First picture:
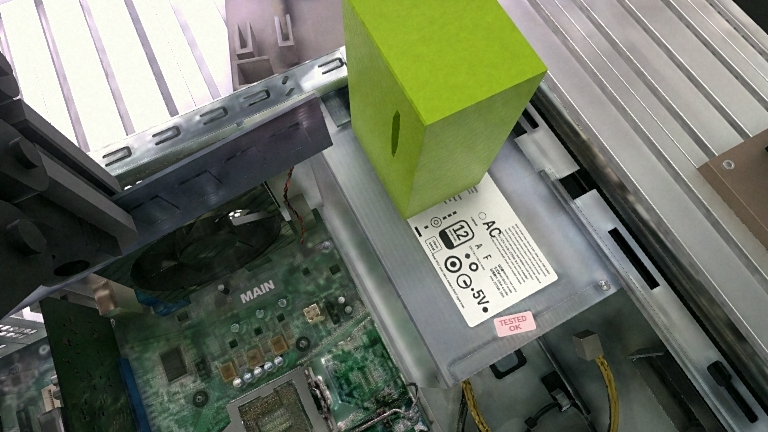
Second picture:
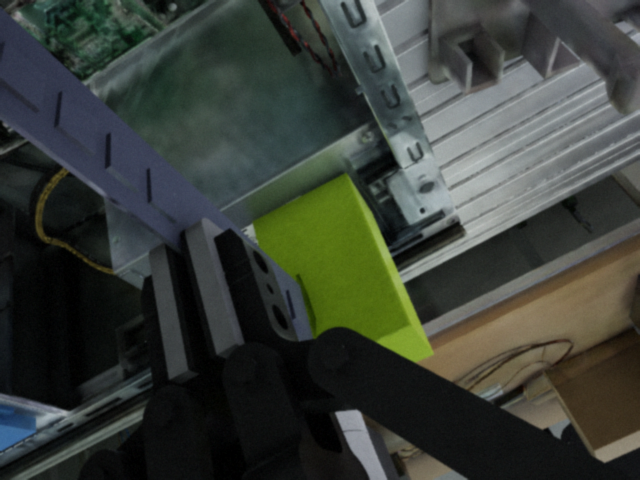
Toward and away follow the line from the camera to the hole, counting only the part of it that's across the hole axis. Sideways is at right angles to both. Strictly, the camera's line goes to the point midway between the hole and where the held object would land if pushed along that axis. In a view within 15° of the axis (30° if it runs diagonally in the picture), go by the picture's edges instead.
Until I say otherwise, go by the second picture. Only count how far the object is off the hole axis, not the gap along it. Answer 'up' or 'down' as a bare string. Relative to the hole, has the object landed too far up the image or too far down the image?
down

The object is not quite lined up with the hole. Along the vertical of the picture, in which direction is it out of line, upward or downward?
Downward

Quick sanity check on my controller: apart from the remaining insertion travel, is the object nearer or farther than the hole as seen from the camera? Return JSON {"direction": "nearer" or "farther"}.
{"direction": "nearer"}

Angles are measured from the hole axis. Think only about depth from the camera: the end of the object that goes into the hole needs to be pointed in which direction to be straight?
Away from the camera

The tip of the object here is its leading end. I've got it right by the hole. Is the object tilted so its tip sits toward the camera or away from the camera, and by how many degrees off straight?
Tip toward the camera, 5°

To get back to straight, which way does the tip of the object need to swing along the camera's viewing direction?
Away from the camera
